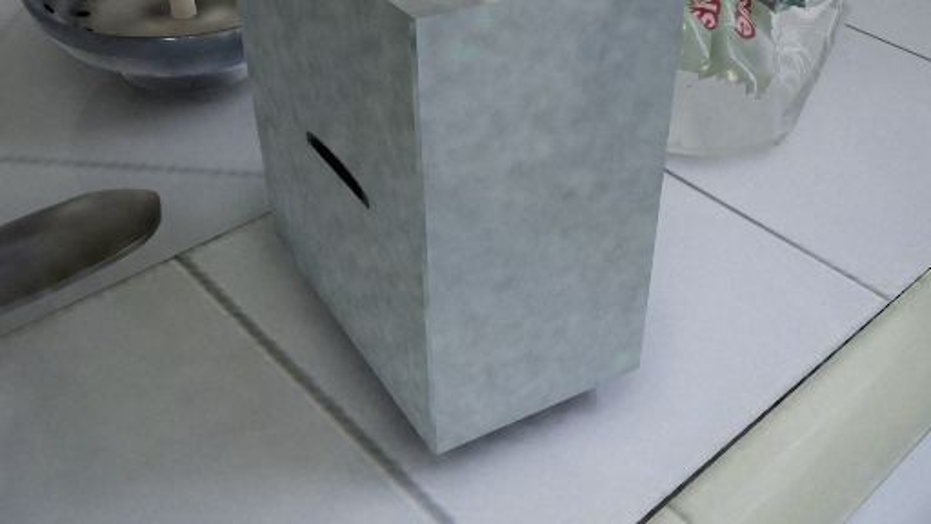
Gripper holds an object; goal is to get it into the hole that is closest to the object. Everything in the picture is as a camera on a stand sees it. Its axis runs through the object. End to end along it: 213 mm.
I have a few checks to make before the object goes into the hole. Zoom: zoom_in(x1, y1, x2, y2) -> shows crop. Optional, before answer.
zoom_in(0, 0, 520, 520)
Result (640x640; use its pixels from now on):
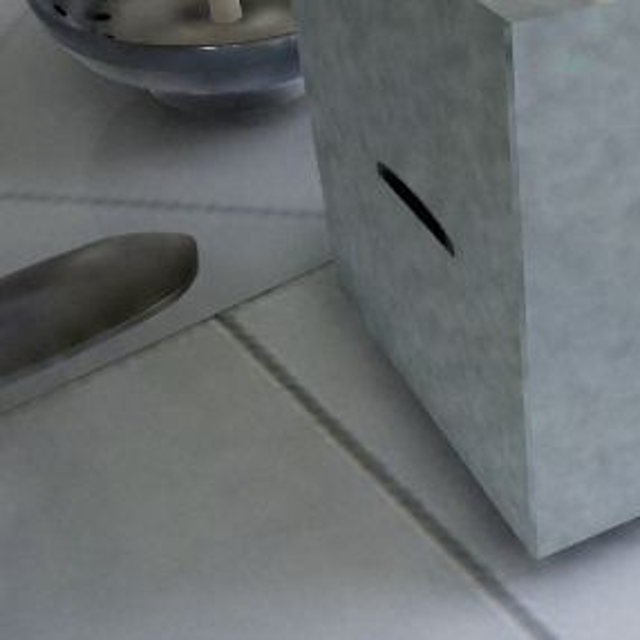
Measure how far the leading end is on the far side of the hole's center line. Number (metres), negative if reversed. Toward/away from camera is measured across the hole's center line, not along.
0.0039
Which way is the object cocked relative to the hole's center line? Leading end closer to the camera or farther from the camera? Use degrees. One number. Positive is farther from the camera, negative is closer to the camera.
12
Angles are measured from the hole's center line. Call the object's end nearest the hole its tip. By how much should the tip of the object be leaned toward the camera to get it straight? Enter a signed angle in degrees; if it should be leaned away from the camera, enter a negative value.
12°
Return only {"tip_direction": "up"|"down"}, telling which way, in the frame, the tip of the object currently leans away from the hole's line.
{"tip_direction": "up"}
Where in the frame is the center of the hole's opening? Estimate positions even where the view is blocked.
(412, 201)
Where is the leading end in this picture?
(192, 240)
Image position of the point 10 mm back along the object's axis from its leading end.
(120, 273)
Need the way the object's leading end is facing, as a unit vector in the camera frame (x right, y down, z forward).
[0.72, -0.44, 0.54]
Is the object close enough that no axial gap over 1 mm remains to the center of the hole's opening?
No
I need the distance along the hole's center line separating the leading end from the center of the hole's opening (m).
0.0285
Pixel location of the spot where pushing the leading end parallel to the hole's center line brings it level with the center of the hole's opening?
(399, 184)
